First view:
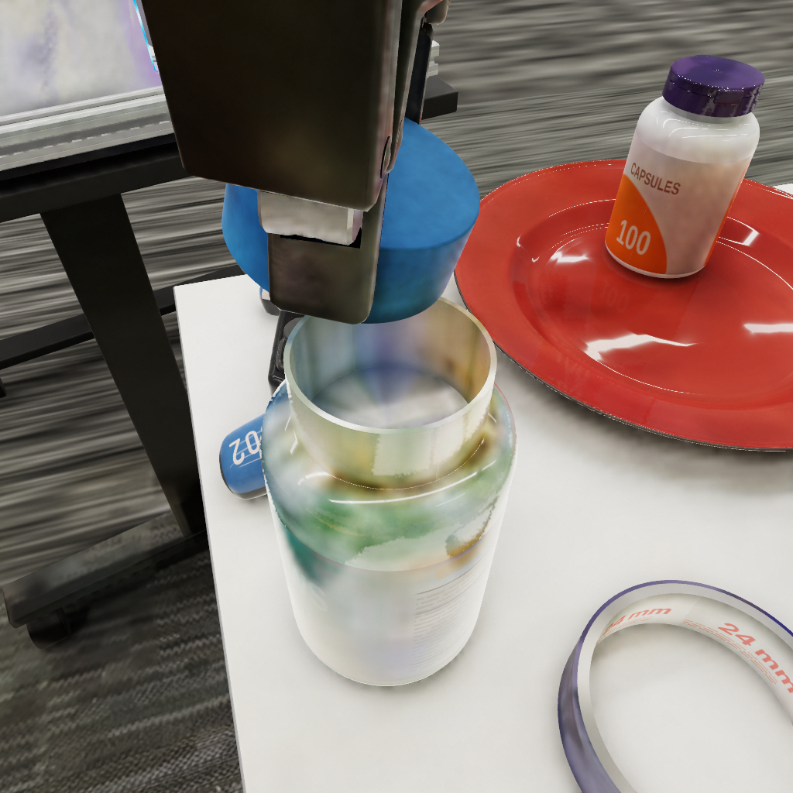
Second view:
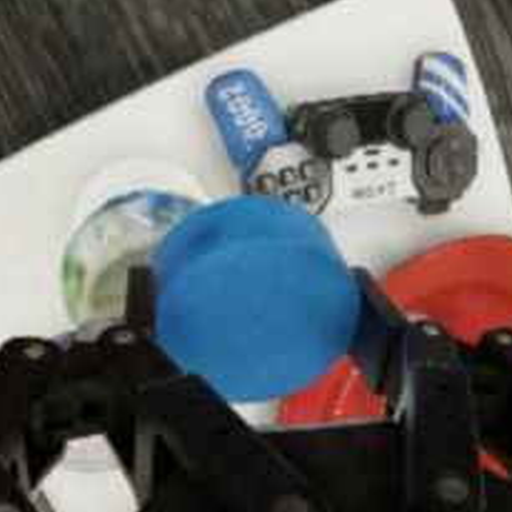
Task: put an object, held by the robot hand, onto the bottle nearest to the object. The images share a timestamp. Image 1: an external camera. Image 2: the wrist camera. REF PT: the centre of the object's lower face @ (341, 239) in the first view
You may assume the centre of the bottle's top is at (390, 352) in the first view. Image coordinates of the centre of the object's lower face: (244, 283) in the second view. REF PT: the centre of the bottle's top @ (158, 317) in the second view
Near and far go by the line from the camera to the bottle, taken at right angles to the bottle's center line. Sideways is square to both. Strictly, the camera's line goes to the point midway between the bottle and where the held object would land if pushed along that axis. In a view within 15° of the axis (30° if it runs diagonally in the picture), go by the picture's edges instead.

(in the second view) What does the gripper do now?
Tilt the object's back end 7 degrees right and 15 degrees toward the camera, pivoting on its leading end. Shift the object 28.9 mm left and 7.4 mm away from the camera. Then guide it straight on.
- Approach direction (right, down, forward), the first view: [-0.02, 0.68, 0.73]
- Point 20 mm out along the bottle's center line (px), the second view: (163, 344)
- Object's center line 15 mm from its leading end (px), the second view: (253, 315)
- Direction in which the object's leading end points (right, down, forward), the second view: [-0.02, -0.49, 0.87]
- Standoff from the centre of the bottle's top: 14.6 mm
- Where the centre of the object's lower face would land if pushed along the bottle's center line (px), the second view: (235, 267)
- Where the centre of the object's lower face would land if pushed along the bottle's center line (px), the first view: (343, 284)
